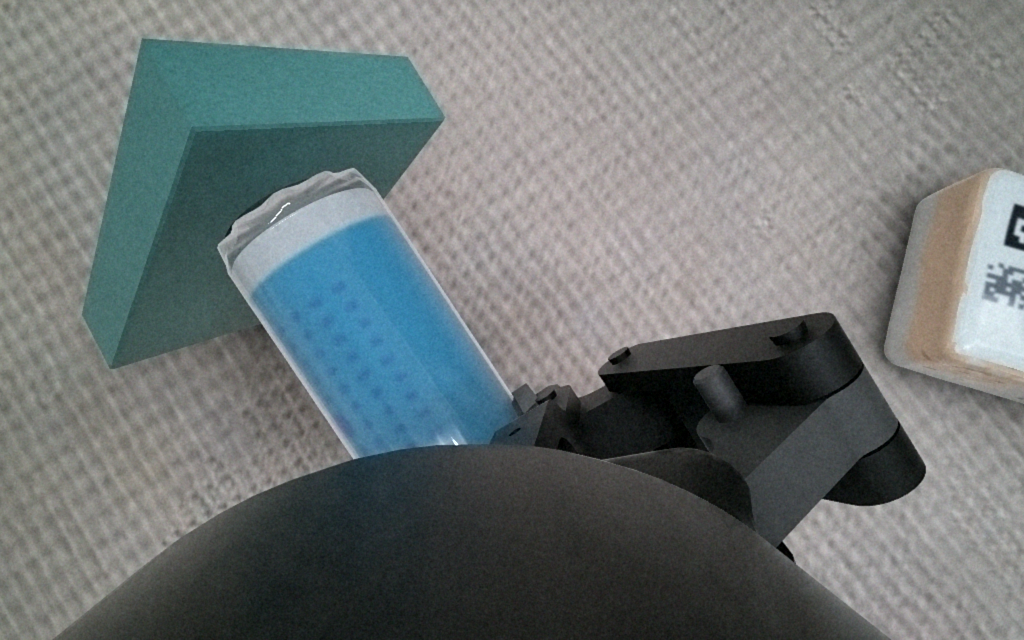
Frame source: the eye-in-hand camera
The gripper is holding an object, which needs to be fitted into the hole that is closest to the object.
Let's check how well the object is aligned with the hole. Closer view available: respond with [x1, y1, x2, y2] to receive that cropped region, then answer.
[60, 0, 610, 550]
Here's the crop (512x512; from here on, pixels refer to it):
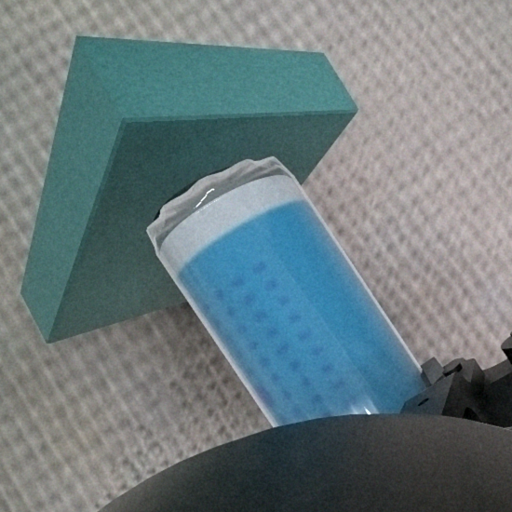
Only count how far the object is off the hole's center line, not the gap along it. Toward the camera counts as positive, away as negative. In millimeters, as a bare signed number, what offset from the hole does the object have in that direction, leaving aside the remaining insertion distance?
25
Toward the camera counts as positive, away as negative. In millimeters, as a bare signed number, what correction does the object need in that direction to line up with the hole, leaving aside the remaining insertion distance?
-25
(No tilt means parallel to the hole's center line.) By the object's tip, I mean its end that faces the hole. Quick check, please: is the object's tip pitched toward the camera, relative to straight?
Yes
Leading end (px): [216, 197]
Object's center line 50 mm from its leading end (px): [309, 337]
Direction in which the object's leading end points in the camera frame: [-0.55, -0.84, -0.04]
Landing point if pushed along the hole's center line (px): [202, 173]
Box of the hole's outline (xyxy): [152, 162, 284, 242]
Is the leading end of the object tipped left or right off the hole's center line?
Left
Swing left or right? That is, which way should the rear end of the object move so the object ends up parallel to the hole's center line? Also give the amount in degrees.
Left, 4°
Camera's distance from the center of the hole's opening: 20.0 cm
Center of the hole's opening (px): [222, 204]
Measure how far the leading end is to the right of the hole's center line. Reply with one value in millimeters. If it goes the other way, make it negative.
0
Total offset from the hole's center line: 25 mm
